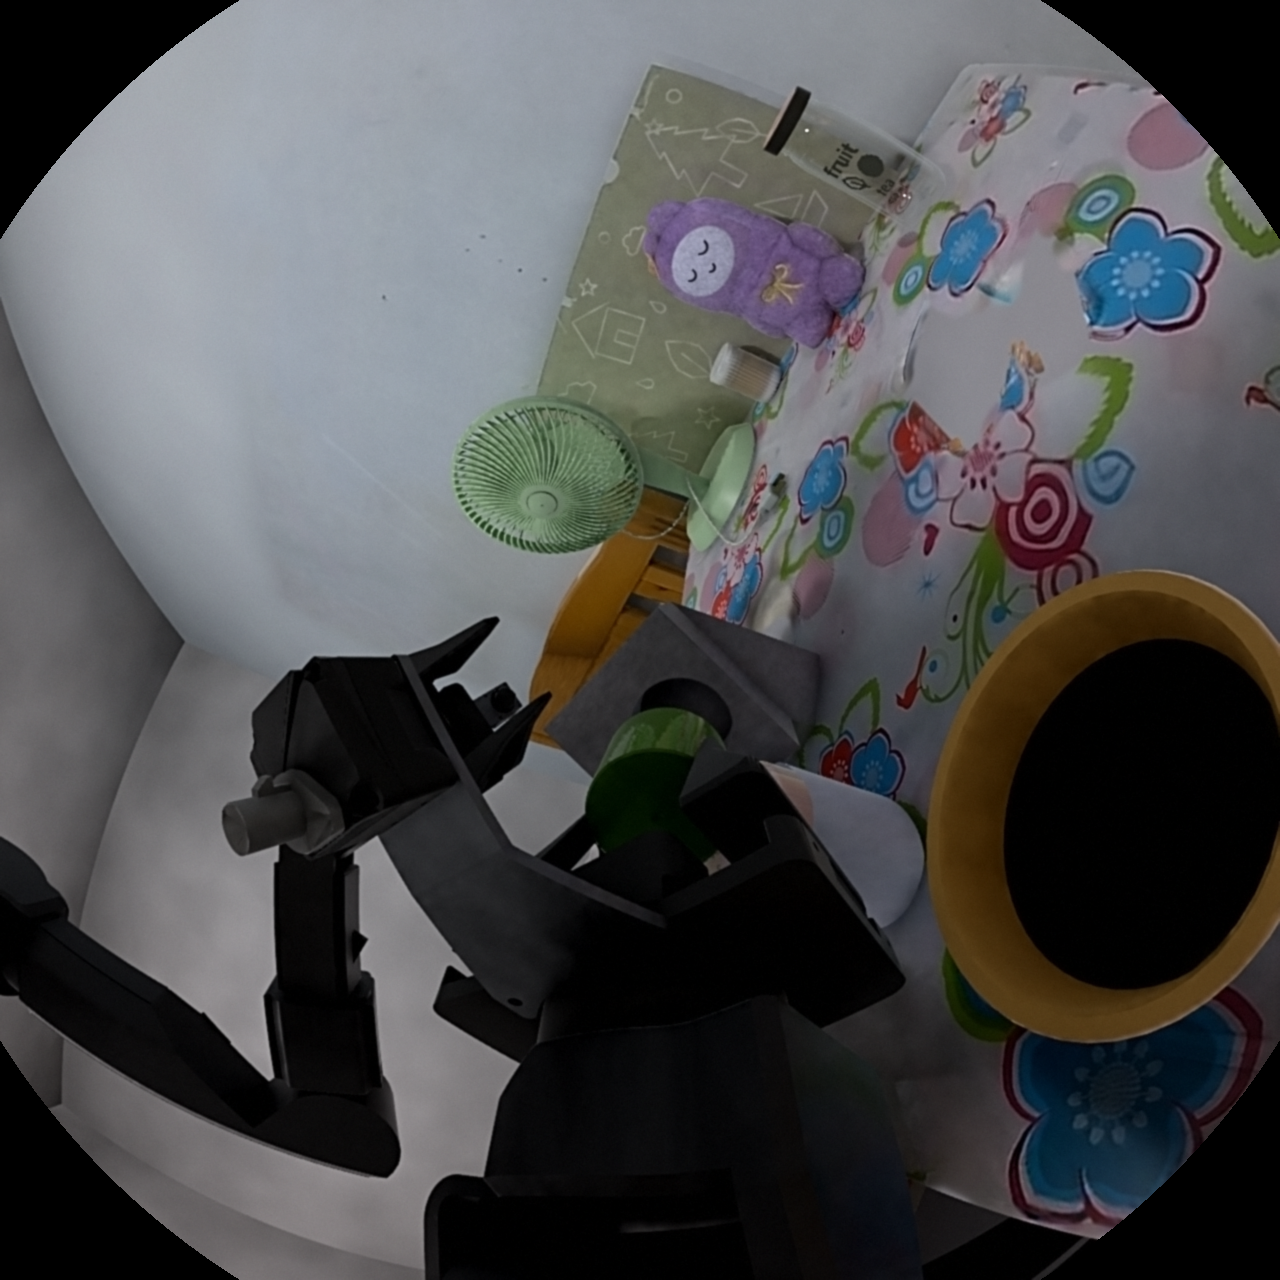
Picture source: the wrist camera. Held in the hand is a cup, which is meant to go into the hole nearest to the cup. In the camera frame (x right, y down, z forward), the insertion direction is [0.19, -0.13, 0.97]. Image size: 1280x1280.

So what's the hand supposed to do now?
Tilt the cup's tail end 4° left, pivoting on its leading end. Move the cup 2.3 mm toward the camera. Then guide it straight in.
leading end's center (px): (666, 765)
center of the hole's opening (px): (681, 728)
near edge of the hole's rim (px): (698, 681)
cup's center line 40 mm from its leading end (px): (658, 809)
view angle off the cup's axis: 24°
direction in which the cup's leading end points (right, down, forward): [0.12, -0.17, 0.98]
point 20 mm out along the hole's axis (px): (676, 740)
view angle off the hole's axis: 18°
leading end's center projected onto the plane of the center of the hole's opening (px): (679, 732)
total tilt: 4°
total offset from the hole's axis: 2.3 mm
